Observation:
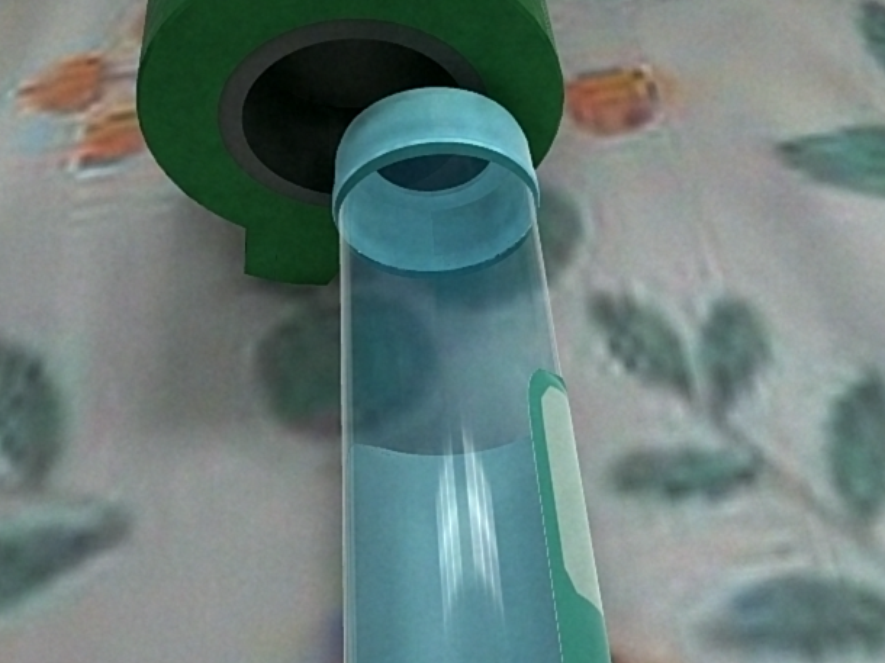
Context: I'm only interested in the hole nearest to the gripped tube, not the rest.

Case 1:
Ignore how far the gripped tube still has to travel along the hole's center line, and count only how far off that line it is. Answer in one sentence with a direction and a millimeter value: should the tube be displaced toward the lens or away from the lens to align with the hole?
It should be displaced 3 mm toward the lens.
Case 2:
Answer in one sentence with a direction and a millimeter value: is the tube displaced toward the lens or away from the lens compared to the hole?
It is displaced 3 mm away from the lens.
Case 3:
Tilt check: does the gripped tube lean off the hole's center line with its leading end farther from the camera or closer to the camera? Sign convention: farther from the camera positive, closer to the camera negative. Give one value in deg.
+1
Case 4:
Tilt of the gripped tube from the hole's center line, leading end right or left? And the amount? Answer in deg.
Right, 1°
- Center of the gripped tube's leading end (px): [431, 150]
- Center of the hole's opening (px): [356, 124]
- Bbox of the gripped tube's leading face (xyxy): [338, 81, 523, 209]
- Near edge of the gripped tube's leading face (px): [429, 81]
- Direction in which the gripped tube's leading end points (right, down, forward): [-0.09, -0.80, 0.60]
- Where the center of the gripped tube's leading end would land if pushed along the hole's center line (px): [429, 132]
